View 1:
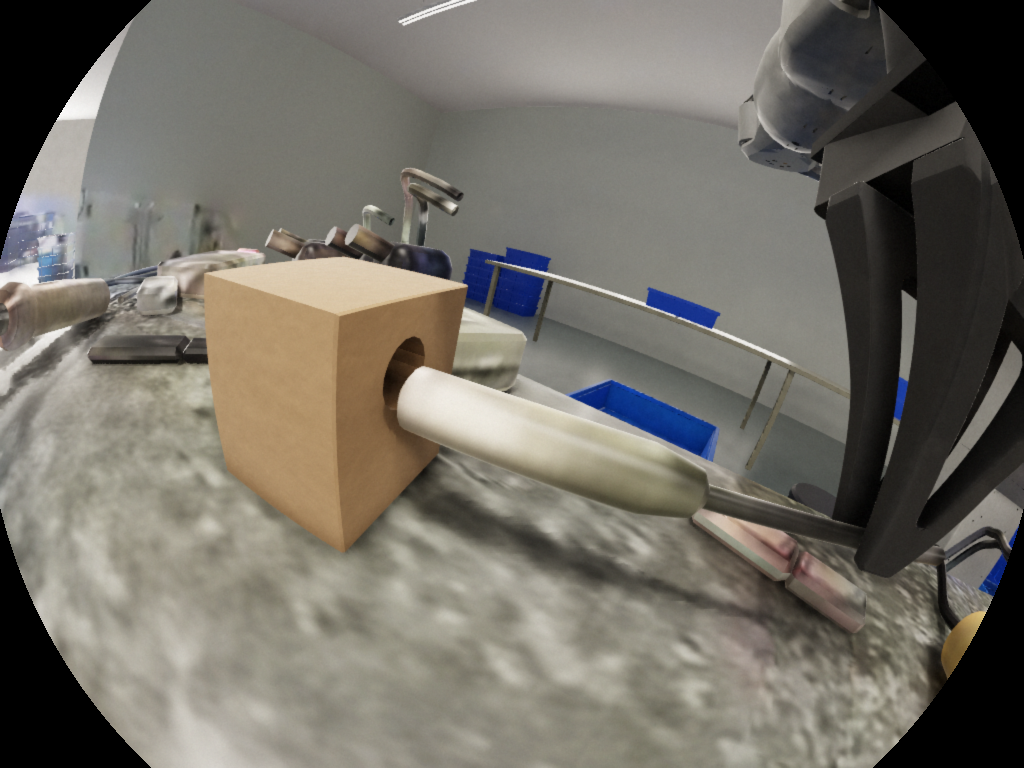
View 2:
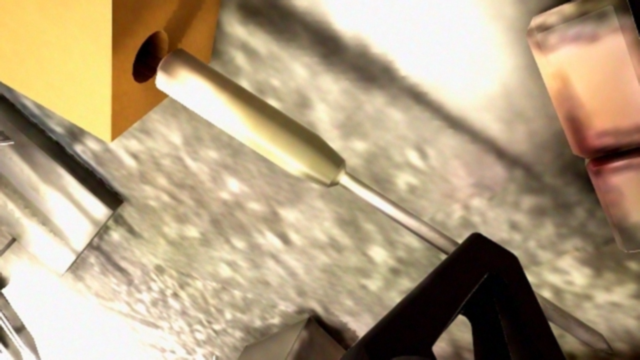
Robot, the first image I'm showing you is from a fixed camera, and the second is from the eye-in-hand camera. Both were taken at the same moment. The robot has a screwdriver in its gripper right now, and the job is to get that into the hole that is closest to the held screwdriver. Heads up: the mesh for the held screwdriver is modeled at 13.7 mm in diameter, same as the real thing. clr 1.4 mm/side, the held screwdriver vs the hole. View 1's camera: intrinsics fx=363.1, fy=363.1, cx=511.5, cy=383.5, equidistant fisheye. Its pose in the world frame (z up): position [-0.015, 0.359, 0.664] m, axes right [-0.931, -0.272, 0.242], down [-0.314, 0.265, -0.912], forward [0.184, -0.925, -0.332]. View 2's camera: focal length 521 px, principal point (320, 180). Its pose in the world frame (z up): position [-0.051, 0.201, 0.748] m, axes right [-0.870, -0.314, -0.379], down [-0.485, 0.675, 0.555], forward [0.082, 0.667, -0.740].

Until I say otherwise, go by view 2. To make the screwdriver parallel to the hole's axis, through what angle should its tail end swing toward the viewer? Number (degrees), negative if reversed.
0
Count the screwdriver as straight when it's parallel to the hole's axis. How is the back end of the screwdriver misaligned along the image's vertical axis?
Tilted down
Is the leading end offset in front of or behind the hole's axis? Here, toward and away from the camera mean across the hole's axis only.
behind
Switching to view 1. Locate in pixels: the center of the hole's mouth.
(405, 373)
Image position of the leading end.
(408, 395)
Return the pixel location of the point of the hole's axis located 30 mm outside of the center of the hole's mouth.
(536, 420)
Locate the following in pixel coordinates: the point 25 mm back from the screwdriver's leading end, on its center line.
(518, 435)
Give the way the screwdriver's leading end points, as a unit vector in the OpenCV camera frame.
[-0.92, -0.30, 0.24]
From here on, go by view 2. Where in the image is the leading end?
(165, 65)
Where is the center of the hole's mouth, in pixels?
(150, 57)
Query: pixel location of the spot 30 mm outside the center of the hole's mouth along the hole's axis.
(239, 106)
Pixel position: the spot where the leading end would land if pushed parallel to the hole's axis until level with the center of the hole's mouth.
(156, 60)
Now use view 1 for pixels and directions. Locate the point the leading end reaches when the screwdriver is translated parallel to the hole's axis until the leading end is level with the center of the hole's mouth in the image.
(396, 390)
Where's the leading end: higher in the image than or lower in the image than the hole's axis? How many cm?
0.4 cm lower
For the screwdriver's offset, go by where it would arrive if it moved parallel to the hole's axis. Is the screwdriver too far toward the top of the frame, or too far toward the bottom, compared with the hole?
Too far toward the bottom
